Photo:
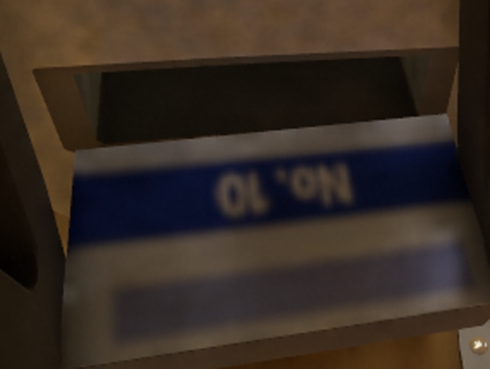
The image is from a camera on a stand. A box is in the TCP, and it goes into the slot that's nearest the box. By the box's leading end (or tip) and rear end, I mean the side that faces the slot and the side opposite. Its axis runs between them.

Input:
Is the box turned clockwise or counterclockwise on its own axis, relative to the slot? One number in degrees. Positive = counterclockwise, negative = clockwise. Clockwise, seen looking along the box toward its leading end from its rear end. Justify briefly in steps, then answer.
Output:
Across its leading end, its midline runs from (87, 170) to (439, 134)
Matched to the slot, that would run from (86, 168) to (438, 137)
So it's rolled about 2° counterclockwise
So: 2
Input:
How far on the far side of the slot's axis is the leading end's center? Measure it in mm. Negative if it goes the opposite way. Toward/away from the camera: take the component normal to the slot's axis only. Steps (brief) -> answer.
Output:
Leading end at (272, 151), slot at (264, 98)
Gap along the axis ≈ 13.1 mm
Pushed straight in, it lands at (264, 87)
Its miss has a component of 10.4 px closer to the camera
Scale that way ≈ 4.77 px/mm
Offset = 10.4 / 4.77 = 2.2 mm
So: -2.2
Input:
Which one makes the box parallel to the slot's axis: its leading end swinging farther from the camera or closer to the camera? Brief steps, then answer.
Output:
Leading end at (272, 151)
20 mm back along its center line: (289, 288)
If it were straight, that would be at (288, 272)
The difference has a component of 19.7 px farther from the camera
At about 4.11 px/mm, that's 19.7 / 4.11 = 4.8 mm
Its rear end leans asin(4.8 / 20) = 14° that way, so its leading end points closer to the camera
So: Farther
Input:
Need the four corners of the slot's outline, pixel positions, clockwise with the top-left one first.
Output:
(72, 73), (430, 52), (419, 118), (97, 144)
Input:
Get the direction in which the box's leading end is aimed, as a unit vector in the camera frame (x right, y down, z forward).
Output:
[-0.19, -0.90, 0.40]
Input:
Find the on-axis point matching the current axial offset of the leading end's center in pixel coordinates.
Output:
(273, 161)
